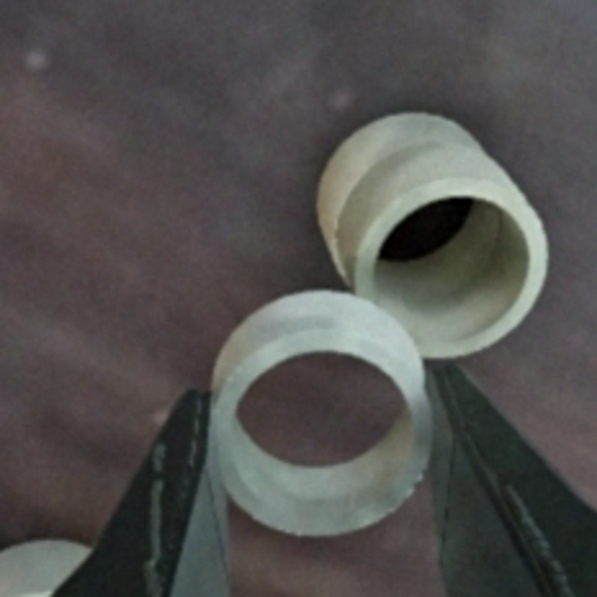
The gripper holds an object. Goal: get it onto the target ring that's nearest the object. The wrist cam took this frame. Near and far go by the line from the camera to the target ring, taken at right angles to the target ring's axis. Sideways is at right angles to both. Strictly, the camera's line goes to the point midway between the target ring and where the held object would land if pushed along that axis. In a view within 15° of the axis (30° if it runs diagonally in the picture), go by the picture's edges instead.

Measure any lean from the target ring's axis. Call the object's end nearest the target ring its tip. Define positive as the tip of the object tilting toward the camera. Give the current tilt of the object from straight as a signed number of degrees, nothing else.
-8.3
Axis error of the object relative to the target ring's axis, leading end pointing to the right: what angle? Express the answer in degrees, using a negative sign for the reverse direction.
5.3
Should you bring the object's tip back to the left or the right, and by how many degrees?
The left, 5.3°
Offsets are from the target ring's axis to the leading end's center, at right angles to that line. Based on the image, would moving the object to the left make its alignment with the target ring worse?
Yes
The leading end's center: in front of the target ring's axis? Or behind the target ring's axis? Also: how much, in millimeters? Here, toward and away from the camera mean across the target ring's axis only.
behind, 1.6 mm
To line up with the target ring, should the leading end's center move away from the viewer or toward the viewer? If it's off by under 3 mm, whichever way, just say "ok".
ok
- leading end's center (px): (318, 389)
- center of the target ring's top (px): (452, 270)
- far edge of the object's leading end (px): (358, 477)
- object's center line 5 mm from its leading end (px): (320, 413)
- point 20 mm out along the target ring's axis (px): (508, 368)
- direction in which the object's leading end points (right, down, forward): [-0.10, -0.23, 0.97]
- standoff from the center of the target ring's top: 7.3 mm
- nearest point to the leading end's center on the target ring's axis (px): (471, 303)
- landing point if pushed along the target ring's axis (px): (306, 352)
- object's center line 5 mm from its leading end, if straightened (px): (327, 417)
